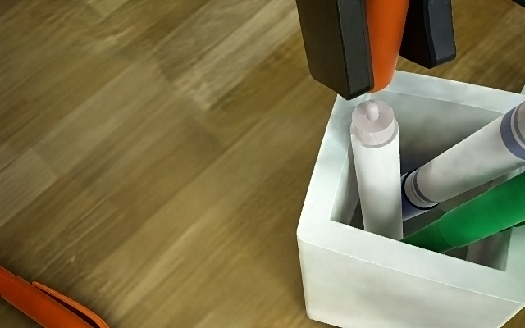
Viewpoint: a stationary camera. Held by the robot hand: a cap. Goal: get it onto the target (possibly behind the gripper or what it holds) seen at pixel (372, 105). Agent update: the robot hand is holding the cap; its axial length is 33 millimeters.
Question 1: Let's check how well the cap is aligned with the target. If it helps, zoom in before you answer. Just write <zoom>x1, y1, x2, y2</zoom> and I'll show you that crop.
<zoom>270, 0, 420, 150</zoom>
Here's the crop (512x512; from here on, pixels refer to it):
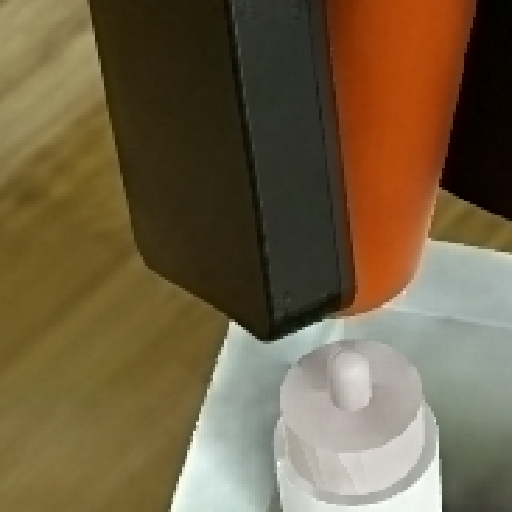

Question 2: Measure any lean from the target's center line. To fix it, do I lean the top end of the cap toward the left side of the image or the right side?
Left side

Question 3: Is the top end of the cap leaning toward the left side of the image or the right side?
Right side

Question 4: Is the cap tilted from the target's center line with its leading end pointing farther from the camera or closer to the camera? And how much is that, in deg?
Closer, 5°

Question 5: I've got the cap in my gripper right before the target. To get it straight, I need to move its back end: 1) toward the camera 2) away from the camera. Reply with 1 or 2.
1

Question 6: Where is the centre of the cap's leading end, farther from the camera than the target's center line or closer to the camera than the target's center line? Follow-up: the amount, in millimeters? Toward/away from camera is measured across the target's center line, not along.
Farther, 0.3 mm

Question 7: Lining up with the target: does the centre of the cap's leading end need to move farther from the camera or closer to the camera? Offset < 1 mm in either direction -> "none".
none
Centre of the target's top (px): (349, 358)
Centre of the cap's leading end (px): (318, 239)
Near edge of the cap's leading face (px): (310, 320)
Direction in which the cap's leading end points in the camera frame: [0.03, 0.53, 0.85]
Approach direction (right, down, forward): [0.11, 0.46, 0.88]
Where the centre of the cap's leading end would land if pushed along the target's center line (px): (309, 352)
